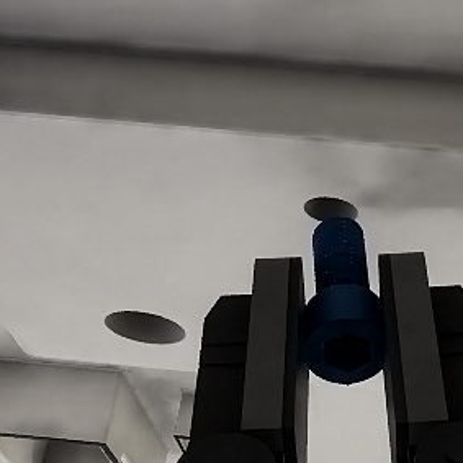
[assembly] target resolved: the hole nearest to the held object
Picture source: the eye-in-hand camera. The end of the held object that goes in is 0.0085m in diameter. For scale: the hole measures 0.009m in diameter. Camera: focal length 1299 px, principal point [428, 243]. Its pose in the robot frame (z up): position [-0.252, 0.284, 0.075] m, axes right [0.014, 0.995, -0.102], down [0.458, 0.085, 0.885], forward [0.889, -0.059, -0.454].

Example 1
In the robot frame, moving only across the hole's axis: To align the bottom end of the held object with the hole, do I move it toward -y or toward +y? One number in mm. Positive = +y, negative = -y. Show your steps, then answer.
Move to the right ≈ -1.7 mm, along [0.15, 0.99, 0.00]
Move further from the camera ≈ 4.7 mm, along [0.99, -0.15, 0.00]
y: -1.7 × 0.99 + 4.7 × -0.15 = -2.4 mm
Answer: -2.4
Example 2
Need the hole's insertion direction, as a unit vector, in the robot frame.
[0.00, 0.00, -1.00]
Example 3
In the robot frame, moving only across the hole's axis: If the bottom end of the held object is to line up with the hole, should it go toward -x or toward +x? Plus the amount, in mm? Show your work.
Move to the right ≈ -1.7 mm, along [0.15, 0.99, 0.00]
Move further from the camera ≈ 4.7 mm, along [0.99, -0.15, 0.00]
x: -1.7 × 0.15 + 4.7 × 0.99 = 4.4 mm
Answer: +x, 4.4 mm
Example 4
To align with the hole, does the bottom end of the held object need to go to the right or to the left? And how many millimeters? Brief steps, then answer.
Leading end at [337, 235], hole at [331, 211]
Gap along the axis ≈ 6.6 mm
Pushed straight in, it lands at [343, 199]
Its miss has a component of 10.3 px to the right
Scale that way ≈ 6.07 px/mm
Offset = 10.3 / 6.07 = 1.7 mm
Answer: Left, 1.7 mm
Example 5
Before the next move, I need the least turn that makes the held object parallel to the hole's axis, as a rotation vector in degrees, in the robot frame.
[12, 26, 0]
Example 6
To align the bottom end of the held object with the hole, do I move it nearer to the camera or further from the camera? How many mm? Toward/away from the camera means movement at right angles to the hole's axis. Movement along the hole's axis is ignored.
Further, 4.7 mm
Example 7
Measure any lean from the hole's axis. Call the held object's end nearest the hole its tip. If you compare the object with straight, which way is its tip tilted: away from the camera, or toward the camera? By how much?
Away from the camera, 28 degrees
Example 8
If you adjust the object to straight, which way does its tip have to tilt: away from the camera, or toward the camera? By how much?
Toward the camera, 28 degrees
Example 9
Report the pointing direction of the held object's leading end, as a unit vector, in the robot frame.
[0.43, -0.20, -0.88]
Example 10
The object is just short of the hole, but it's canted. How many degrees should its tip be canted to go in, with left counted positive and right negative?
-8°
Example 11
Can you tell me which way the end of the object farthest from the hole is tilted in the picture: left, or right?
Right
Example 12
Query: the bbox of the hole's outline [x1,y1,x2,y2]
[304, 197, 357, 224]
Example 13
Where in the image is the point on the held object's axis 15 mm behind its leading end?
[342, 293]
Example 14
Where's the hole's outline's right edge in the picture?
[357, 215]
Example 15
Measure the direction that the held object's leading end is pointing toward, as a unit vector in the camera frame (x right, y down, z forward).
[-0.10, -0.60, 0.80]
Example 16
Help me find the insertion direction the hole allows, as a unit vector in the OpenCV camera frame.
[0.10, -0.88, 0.45]
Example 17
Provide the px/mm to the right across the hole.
6.0
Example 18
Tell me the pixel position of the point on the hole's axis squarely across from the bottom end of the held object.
[325, 246]
